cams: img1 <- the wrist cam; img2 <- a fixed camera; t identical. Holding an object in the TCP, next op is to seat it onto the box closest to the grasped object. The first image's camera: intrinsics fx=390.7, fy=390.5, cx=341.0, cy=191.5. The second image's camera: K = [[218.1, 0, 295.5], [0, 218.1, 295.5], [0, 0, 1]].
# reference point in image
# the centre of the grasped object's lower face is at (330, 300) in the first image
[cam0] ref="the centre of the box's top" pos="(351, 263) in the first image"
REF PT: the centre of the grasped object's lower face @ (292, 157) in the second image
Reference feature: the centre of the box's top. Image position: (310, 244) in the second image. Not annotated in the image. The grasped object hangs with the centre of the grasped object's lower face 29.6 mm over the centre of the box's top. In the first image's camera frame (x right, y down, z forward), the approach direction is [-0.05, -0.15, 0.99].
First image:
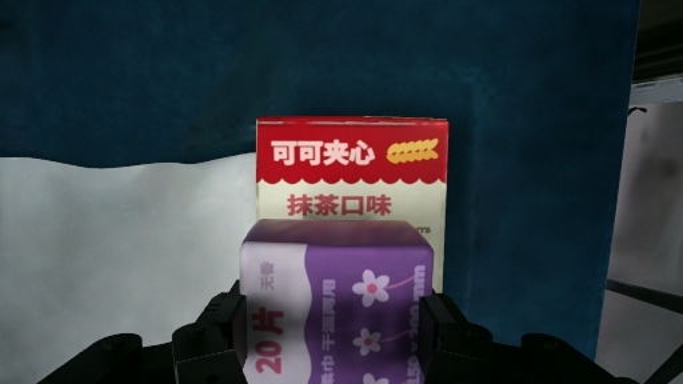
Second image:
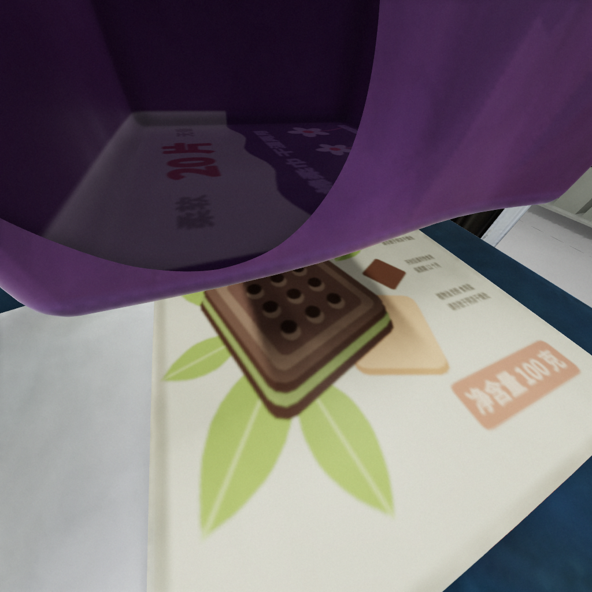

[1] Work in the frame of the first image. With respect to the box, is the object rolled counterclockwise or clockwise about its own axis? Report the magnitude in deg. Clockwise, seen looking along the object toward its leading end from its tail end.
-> 0 degrees
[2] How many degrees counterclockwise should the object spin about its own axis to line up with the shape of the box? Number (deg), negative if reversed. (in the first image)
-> 0
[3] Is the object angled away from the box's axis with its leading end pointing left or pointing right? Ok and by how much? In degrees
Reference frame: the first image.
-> Right, 1 degree
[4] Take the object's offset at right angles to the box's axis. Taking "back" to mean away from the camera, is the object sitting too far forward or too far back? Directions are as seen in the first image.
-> too far back
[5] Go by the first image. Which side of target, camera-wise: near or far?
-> Far.
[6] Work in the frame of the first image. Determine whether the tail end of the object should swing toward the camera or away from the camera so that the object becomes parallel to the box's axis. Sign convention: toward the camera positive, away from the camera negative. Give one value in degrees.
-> -1
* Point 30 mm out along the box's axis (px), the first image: (356, 285)
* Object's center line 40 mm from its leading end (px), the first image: (330, 346)
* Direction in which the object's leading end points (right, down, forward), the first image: [-0.02, -0.14, 0.99]
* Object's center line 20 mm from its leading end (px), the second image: (297, 9)
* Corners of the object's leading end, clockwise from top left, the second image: (133, 125), (343, 121), (576, 213), (31, 342)
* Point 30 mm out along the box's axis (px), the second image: (324, 145)
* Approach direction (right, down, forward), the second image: [-0.07, 0.68, 0.73]
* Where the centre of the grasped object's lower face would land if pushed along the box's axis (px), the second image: (287, 262)
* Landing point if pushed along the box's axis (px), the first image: (329, 276)
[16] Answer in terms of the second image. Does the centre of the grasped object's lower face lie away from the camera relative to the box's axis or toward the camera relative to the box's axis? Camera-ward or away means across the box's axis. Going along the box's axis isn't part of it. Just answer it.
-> Toward
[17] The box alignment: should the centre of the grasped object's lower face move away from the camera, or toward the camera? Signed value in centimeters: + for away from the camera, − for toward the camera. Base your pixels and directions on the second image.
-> 1.14
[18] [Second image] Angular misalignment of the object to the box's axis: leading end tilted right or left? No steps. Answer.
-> Right
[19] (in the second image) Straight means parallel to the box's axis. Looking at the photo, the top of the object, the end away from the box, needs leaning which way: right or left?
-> right
